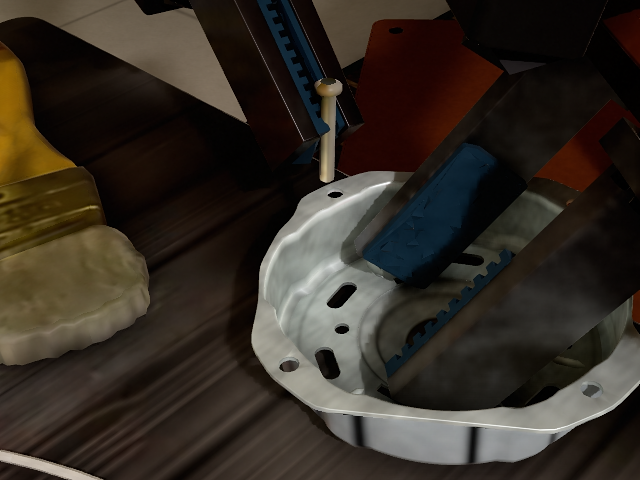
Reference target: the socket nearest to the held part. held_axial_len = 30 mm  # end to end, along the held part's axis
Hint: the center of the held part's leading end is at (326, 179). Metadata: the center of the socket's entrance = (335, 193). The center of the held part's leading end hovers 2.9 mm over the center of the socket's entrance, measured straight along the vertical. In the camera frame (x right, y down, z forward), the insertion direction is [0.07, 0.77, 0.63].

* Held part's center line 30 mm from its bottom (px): (328, 81)
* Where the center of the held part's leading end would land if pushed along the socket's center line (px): (327, 188)
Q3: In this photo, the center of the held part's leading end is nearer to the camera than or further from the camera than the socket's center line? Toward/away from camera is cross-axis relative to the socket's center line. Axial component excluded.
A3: Further
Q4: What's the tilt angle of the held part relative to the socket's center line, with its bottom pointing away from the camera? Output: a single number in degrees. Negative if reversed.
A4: -3
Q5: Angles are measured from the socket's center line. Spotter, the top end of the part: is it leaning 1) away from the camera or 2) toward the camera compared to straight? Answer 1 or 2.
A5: 1
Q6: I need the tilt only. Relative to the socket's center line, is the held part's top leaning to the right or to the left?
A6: Right
